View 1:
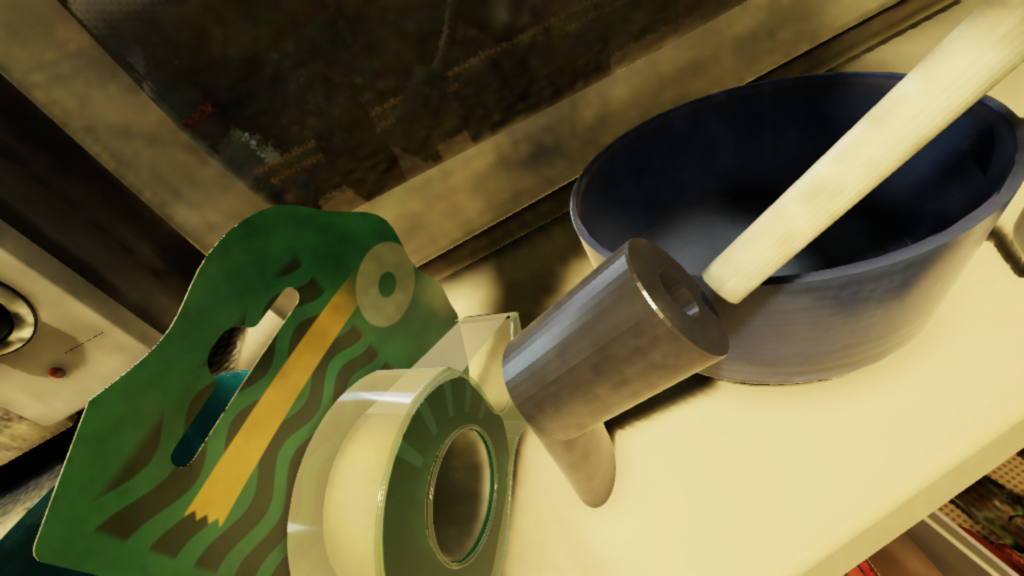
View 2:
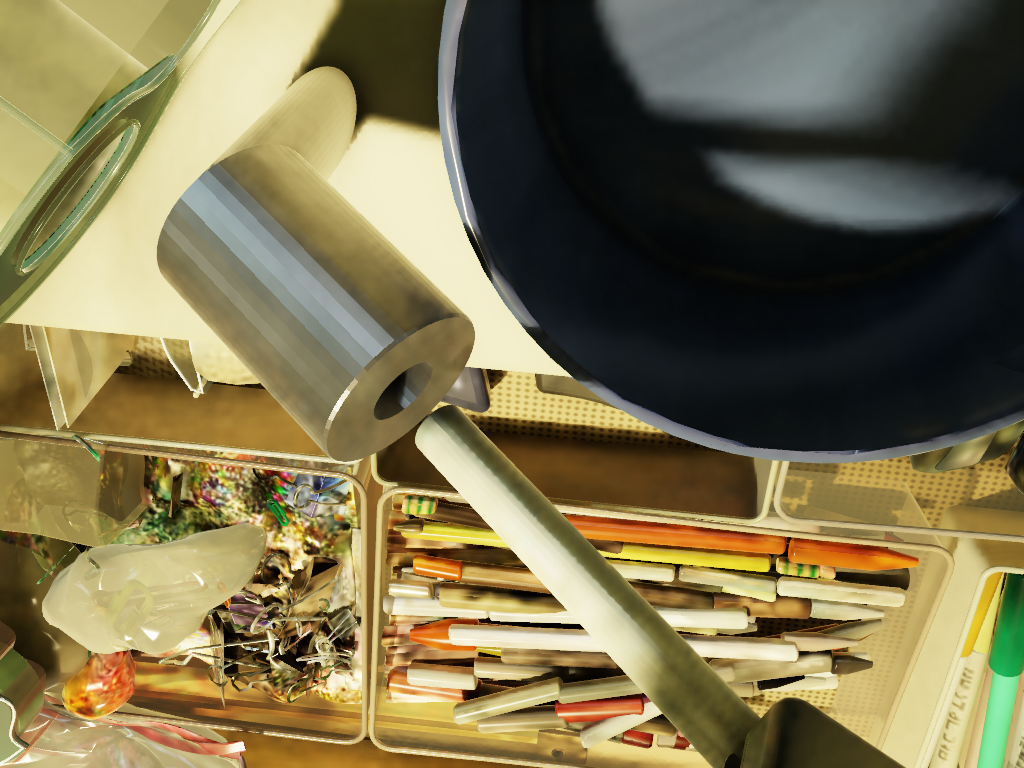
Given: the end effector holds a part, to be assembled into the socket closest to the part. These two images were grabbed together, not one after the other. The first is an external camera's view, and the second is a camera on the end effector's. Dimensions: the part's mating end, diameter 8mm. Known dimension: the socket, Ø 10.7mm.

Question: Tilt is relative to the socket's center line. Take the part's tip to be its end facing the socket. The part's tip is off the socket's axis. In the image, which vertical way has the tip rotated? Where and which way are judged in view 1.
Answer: Down
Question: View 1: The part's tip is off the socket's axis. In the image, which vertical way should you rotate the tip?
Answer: Up
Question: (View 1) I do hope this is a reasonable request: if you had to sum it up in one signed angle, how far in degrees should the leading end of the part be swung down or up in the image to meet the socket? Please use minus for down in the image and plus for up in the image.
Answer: +9°
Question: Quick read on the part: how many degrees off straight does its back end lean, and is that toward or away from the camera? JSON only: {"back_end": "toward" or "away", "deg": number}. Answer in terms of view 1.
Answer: {"back_end": "toward", "deg": 2}
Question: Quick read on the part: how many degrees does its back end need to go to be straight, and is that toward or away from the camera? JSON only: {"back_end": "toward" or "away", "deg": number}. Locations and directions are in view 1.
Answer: {"back_end": "away", "deg": 2}
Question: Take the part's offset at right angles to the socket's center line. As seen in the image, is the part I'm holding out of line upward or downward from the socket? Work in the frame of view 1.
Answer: downward
